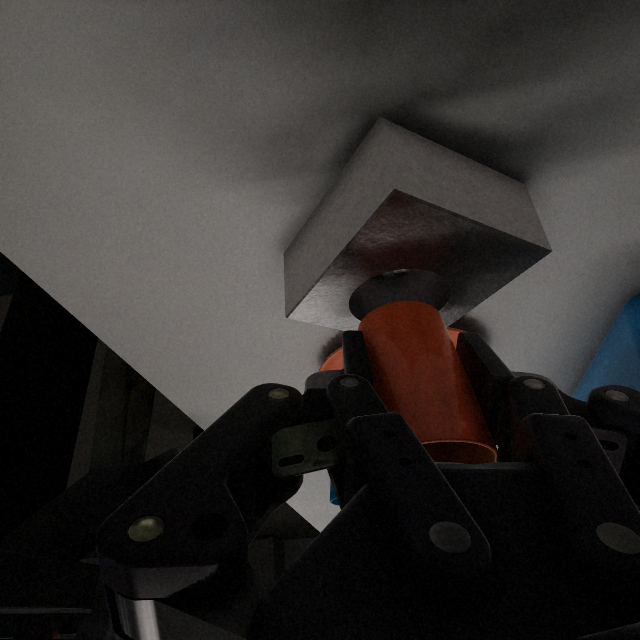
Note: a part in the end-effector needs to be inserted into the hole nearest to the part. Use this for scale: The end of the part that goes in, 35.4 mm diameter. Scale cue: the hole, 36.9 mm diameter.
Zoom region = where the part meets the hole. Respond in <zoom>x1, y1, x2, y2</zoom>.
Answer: <zoom>200, 210, 470, 480</zoom>
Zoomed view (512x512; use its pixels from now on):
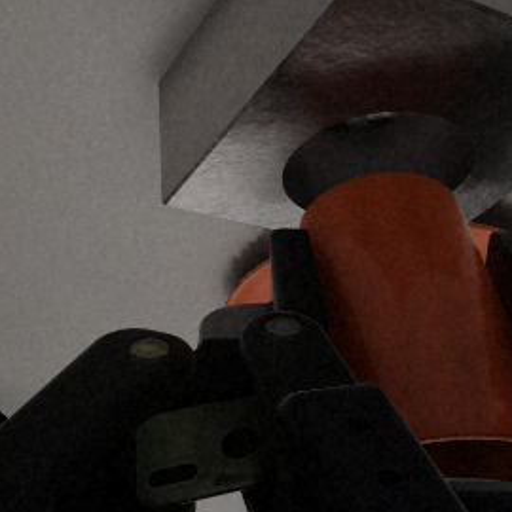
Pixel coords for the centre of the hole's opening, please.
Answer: (377, 171)
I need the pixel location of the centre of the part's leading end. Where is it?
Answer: (377, 221)
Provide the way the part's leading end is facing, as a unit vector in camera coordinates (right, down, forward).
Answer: [-0.06, -0.79, 0.61]
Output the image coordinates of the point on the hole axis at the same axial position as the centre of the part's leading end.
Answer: (385, 211)
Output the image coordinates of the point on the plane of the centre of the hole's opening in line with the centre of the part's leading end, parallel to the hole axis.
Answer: (371, 181)
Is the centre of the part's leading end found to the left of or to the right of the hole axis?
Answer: Left
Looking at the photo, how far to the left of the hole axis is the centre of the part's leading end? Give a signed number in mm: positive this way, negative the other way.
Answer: 2
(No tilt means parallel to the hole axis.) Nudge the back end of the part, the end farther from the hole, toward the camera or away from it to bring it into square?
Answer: Away from it
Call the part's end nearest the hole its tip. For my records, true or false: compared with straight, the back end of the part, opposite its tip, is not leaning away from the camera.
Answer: True
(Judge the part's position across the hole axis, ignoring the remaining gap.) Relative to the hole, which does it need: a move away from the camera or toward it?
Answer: toward
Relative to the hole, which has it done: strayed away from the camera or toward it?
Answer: away
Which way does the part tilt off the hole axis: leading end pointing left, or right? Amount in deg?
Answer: 1 deg left
